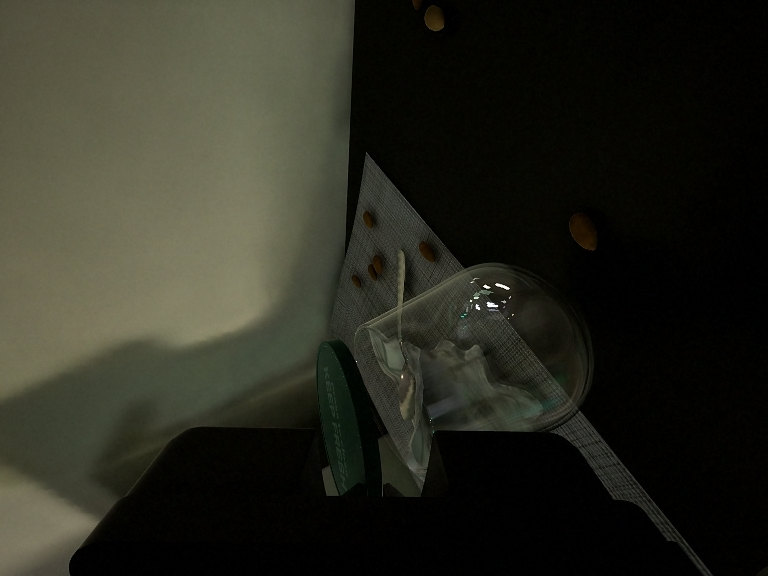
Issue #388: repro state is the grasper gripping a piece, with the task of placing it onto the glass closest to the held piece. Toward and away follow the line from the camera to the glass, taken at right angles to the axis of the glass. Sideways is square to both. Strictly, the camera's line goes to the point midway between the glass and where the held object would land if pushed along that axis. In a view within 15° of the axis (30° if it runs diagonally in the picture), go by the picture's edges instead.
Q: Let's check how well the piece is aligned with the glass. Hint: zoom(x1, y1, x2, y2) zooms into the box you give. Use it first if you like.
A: zoom(180, 246, 510, 576)
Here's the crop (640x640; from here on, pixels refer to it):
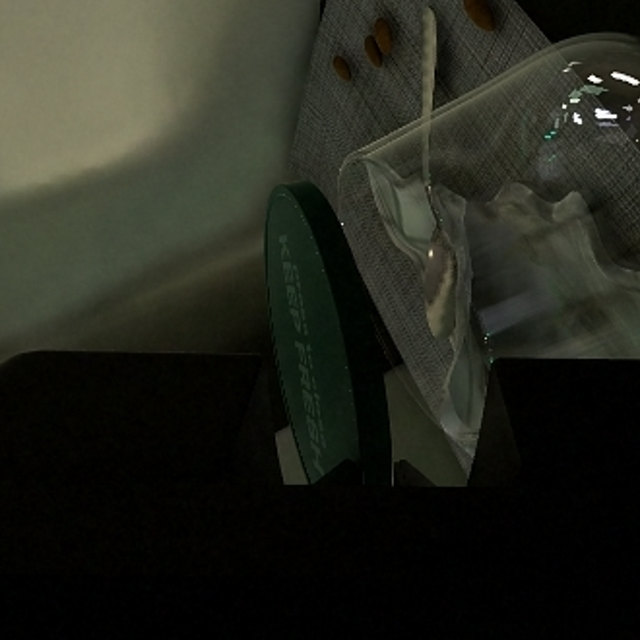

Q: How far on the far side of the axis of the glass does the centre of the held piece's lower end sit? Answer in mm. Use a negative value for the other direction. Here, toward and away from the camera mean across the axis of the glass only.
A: 31

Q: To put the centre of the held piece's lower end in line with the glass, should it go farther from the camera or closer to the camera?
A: closer

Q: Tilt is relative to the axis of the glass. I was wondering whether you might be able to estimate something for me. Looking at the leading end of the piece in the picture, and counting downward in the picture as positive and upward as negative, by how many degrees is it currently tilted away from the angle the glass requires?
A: +10.8°

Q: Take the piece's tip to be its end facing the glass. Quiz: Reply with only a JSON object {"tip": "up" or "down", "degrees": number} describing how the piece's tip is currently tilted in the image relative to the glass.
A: {"tip": "down", "degrees": 10.8}

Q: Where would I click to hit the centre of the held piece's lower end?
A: [327, 343]

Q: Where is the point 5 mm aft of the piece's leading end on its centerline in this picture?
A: [309, 348]

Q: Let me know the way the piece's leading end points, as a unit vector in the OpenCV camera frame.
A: [0.92, -0.11, 0.39]

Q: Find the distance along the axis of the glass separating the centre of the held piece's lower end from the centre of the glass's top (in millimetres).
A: 14

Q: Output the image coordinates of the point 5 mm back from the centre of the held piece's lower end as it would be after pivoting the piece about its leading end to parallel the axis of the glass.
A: [310, 352]

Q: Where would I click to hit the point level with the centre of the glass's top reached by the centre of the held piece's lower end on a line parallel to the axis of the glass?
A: [371, 321]
